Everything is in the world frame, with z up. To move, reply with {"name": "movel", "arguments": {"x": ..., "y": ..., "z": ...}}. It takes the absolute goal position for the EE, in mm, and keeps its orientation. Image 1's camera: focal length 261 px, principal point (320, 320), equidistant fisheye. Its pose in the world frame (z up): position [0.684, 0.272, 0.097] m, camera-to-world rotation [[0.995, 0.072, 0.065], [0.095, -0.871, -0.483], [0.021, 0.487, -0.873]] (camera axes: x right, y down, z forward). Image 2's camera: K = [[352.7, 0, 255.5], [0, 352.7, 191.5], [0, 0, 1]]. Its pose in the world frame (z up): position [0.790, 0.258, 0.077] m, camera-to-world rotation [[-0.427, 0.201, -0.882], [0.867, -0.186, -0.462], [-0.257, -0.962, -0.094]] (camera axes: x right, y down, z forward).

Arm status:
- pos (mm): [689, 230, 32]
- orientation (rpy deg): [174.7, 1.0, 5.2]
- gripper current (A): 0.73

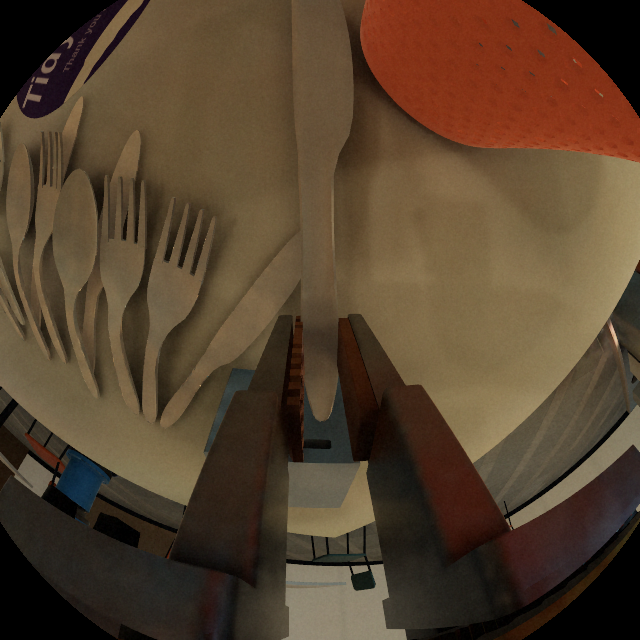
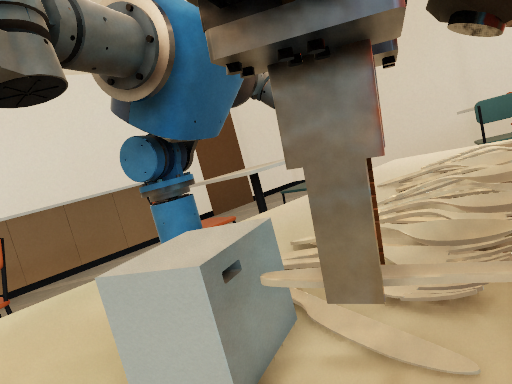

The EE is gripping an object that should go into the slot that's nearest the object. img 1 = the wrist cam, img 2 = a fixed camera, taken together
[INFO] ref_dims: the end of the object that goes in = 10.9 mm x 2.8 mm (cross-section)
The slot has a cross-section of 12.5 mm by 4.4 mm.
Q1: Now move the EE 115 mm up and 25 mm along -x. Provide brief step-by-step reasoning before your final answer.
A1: Now at [689, 230, 32]
Move by [-25, 0, 115]
x: 689 - 25 = 664
y: 230 + 0 = 230
z: 32 + 115 = 147
Answer: {"name": "movel", "arguments": {"x": 664, "y": 230, "z": 147}}
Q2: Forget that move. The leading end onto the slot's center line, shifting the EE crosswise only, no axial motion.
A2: {"name": "movel", "arguments": {"x": 687, "y": 230, "z": 35}}
